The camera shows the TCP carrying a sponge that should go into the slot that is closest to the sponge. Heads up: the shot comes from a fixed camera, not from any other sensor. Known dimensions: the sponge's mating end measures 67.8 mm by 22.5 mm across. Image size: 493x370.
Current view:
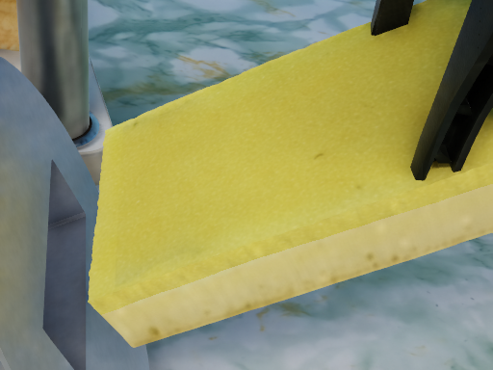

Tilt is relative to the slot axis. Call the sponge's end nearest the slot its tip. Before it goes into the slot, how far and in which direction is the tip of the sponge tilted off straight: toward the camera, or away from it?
8.0° away from the camera
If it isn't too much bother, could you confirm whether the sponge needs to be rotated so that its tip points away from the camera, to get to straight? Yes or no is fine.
No
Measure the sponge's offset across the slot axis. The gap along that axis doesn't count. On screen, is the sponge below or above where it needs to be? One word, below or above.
above
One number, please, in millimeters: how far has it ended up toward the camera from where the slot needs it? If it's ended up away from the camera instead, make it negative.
+2 mm
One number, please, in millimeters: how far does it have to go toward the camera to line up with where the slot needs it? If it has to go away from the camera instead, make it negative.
-2 mm
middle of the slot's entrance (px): (67, 262)
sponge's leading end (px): (114, 231)
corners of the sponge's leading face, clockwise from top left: (104, 129), (138, 178), (128, 351), (84, 301)
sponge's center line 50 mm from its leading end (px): (282, 170)
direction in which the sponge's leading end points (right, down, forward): [-0.92, 0.33, 0.22]
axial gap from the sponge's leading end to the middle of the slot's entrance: 16 mm
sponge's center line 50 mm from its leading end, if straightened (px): (285, 170)
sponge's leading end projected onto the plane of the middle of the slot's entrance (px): (60, 251)
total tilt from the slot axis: 8.0 deg
